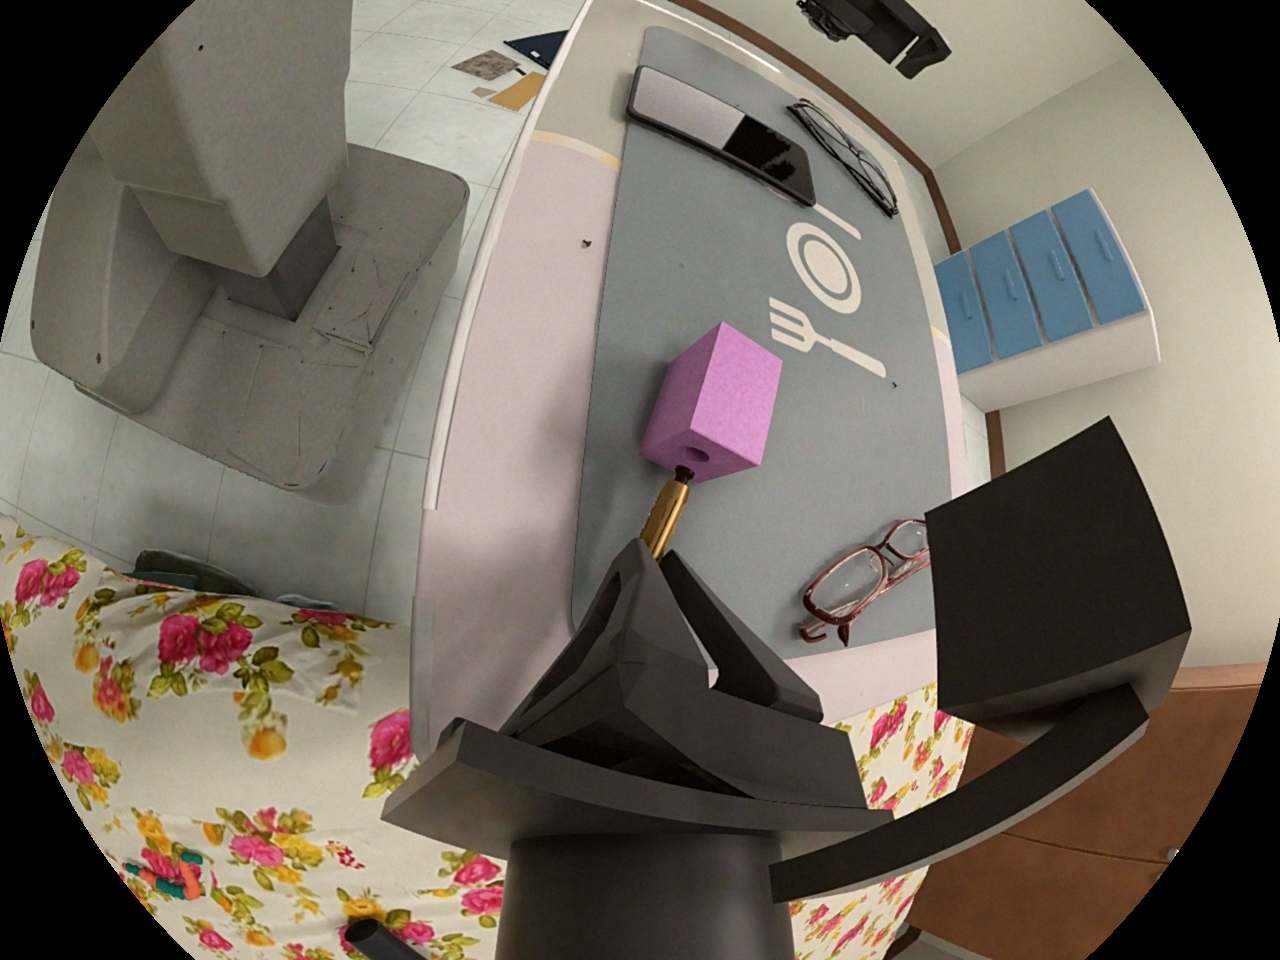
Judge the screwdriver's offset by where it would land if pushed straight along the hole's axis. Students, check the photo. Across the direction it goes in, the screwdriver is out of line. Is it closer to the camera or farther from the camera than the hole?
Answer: Farther

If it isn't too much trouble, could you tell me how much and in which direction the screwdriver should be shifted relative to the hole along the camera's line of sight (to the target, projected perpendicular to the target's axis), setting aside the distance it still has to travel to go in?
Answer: 1.8 mm toward the camera

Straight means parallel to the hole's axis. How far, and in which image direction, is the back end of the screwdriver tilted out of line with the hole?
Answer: 6.8° to the left

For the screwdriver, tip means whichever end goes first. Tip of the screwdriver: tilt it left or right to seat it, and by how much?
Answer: Left by 6.8°

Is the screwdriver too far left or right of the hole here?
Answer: left
